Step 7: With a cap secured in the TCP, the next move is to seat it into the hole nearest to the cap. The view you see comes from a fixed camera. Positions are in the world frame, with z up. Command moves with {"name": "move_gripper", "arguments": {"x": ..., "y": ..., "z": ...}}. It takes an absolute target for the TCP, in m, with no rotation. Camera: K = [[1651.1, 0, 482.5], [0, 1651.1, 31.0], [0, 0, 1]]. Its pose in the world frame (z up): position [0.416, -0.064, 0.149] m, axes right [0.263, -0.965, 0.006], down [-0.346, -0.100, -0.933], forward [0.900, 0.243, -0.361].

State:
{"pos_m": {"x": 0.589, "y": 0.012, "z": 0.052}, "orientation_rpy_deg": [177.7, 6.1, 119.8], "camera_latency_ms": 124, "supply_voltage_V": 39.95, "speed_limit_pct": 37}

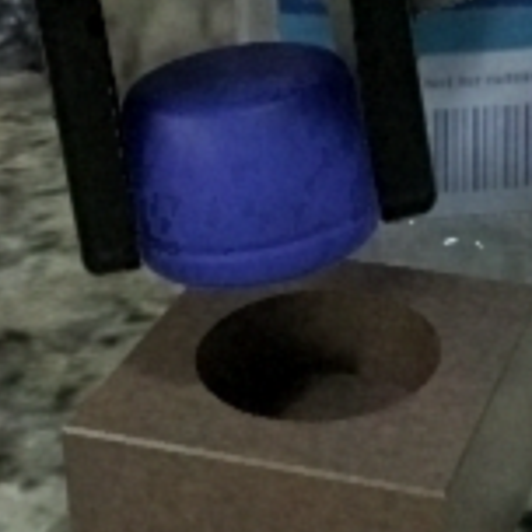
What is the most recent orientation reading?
[177.7, 6.1, 119.8]
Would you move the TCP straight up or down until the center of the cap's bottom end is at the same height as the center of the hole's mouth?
{"name": "move_gripper", "arguments": {"x": 0.589, "y": 0.012, "z": 0.034}}
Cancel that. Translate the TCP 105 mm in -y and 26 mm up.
{"name": "move_gripper", "arguments": {"x": 0.589, "y": -0.093, "z": 0.078}}
